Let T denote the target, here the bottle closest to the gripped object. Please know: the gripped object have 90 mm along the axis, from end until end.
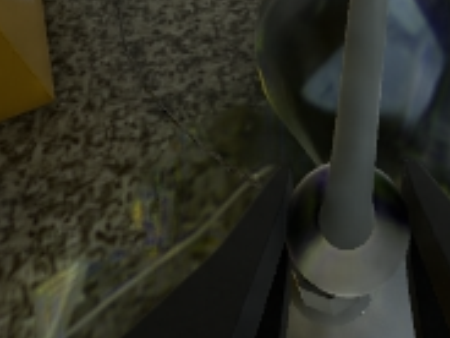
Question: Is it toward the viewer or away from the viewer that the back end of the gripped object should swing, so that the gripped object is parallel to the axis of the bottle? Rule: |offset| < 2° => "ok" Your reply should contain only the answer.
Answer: Away
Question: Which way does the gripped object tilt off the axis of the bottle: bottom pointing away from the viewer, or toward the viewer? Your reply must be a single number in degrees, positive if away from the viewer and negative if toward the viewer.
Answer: 14
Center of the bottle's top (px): (328, 254)
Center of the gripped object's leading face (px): (348, 235)
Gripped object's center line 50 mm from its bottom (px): (344, 192)
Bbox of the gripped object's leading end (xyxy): [293, 179, 402, 297]
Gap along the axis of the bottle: 11 mm
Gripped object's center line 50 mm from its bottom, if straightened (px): (341, 114)
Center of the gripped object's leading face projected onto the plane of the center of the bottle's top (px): (349, 252)
